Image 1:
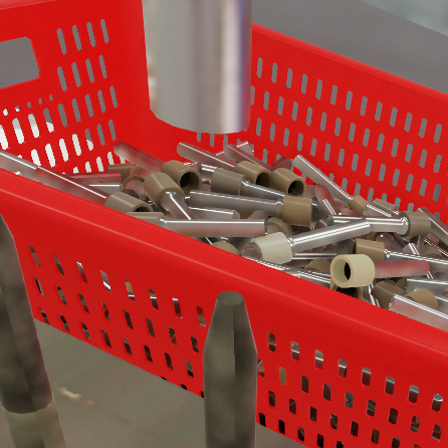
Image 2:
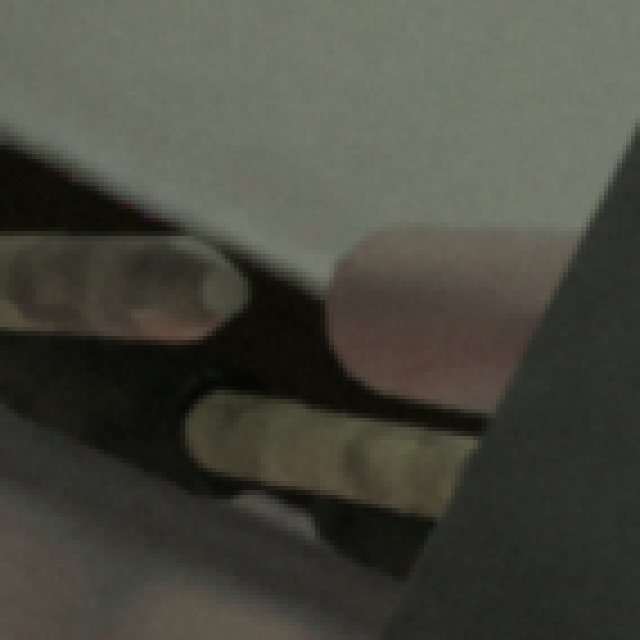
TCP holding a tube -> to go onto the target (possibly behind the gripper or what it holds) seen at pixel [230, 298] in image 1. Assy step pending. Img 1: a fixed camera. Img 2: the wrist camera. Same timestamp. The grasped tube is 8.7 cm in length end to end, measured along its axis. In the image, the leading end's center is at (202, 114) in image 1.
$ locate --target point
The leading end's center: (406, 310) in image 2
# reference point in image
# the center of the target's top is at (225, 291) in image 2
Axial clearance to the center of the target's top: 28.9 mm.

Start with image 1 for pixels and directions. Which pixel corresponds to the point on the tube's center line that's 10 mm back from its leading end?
(199, 34)
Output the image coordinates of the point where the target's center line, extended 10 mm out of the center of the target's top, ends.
(229, 245)
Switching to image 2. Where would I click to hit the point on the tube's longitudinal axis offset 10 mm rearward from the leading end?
(463, 317)
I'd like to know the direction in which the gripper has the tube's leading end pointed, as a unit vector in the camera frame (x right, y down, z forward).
[-0.52, -0.07, 0.85]
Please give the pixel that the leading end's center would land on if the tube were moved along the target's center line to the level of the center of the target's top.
(270, 303)
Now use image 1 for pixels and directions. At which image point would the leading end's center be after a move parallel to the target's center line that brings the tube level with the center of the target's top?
(207, 290)
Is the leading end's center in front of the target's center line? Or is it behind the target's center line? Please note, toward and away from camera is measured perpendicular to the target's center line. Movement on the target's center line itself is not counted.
behind
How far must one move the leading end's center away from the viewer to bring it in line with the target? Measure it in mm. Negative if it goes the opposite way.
-1.7
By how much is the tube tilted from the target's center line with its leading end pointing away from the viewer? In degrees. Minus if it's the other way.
-1
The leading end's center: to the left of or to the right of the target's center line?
left
